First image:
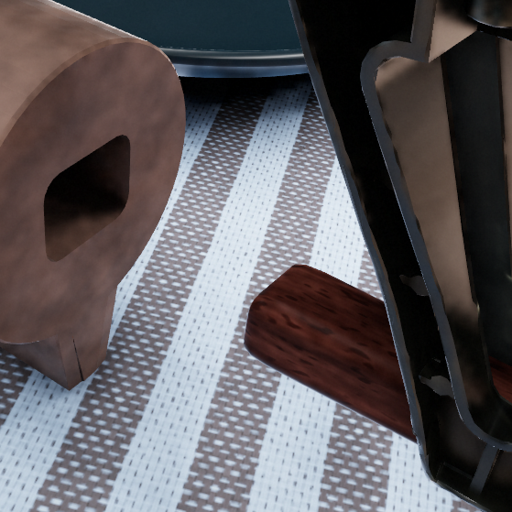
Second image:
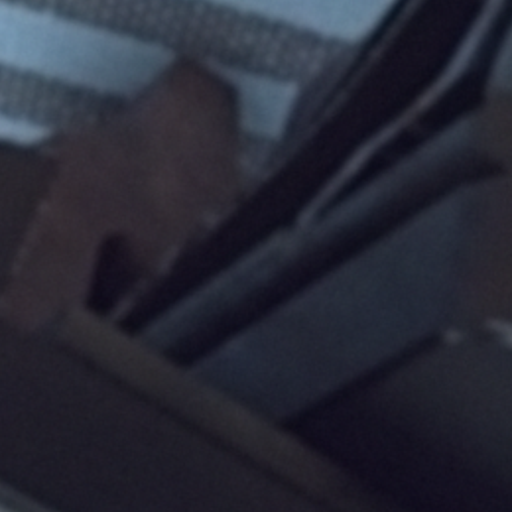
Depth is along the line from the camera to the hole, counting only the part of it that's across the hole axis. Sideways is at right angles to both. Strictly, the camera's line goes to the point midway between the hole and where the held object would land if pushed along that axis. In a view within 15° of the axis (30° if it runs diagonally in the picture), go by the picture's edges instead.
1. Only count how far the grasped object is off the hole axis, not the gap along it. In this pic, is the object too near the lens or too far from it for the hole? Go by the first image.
Too far
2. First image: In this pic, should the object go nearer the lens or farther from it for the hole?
Nearer
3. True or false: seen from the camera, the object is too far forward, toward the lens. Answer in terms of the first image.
False
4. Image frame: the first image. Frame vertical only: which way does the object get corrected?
Toward the top
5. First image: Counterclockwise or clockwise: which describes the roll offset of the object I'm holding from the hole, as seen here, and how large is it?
Clockwise, 7°.
